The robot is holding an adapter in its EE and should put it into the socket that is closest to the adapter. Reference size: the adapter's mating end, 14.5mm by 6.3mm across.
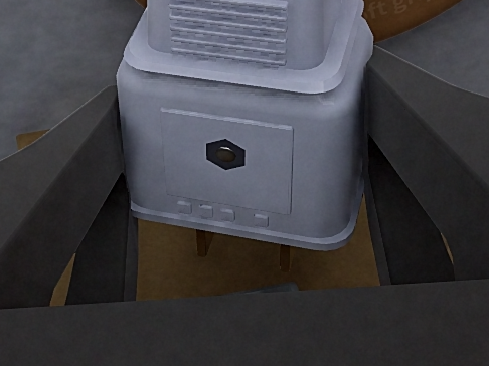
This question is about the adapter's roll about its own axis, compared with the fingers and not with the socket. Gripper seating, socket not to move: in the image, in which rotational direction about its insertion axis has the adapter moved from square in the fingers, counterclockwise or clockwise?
Clockwise
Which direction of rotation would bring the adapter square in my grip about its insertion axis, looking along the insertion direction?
Counterclockwise
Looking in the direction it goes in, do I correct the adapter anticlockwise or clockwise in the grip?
anticlockwise
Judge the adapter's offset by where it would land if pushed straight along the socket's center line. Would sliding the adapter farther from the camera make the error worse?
Yes
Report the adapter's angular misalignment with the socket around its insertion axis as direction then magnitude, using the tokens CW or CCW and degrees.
CW 29
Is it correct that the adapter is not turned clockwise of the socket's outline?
No
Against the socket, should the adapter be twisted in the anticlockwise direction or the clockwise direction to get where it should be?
anticlockwise
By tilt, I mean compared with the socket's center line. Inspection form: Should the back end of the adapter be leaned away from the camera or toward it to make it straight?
The back end should be leaned 2° away from the camera.
